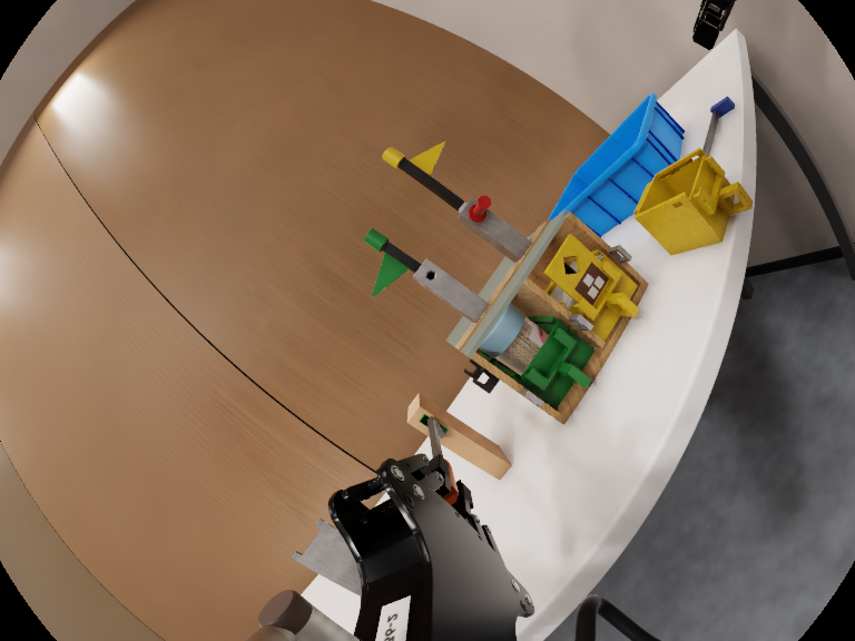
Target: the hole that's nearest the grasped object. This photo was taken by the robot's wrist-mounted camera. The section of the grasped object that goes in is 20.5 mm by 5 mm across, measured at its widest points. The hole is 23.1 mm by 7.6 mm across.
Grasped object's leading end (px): (436, 426)
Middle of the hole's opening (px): (433, 425)
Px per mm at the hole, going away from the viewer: 1.1
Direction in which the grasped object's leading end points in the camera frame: [-0.04, 0.01, 1.00]
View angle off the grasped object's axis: 18°
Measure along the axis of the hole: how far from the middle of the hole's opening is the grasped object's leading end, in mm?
Hard to tell from this far: probably 0 to 19 mm. A closer look would help.
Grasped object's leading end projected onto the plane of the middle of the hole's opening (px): (436, 425)
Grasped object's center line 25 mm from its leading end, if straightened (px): (438, 436)
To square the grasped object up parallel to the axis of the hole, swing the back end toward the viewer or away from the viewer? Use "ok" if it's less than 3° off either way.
ok
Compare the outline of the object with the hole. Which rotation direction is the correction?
Counterclockwise
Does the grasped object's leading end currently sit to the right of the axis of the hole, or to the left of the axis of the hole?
Right
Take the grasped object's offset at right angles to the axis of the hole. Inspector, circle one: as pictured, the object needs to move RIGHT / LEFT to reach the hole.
Left
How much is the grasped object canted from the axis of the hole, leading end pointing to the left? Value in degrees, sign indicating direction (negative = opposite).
0
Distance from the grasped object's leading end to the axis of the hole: 2.3 mm
